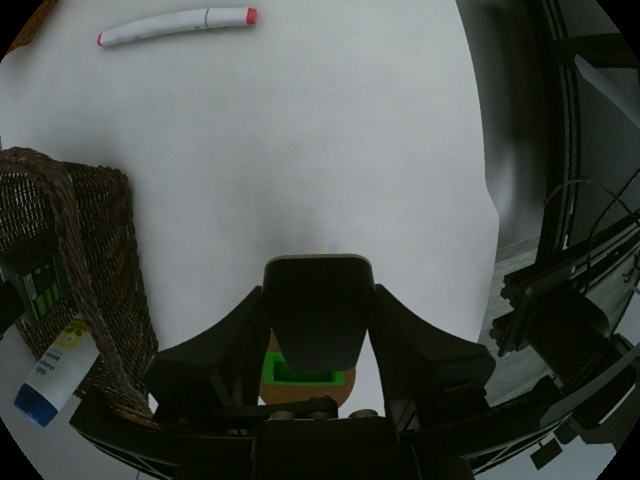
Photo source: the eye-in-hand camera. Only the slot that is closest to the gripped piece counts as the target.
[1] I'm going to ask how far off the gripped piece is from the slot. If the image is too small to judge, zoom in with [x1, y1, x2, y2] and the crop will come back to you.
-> [220, 250, 410, 440]
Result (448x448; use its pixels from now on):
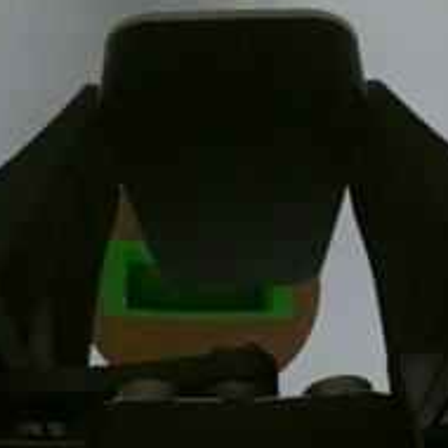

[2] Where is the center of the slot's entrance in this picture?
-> (198, 281)

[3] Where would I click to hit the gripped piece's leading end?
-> (239, 263)

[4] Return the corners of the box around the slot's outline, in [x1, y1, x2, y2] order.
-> [121, 248, 275, 310]

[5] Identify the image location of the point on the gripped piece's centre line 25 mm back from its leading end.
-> (238, 235)

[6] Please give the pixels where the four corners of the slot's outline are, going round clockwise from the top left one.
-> (124, 248), (271, 251), (275, 310), (121, 308)

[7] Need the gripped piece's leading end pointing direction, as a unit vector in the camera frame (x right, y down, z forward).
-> [0.02, 0.74, 0.67]

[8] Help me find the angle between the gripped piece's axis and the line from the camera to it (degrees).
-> 20.0°

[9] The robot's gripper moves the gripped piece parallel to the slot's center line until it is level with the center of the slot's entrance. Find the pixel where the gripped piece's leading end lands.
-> (230, 282)

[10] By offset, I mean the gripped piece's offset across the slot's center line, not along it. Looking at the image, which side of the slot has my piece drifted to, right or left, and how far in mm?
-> Right, 12 mm

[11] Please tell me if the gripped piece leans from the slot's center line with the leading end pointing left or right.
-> right

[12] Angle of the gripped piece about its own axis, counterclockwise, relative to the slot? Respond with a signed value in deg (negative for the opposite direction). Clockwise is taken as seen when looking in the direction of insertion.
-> -0.8

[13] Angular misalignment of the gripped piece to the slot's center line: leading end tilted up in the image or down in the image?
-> down
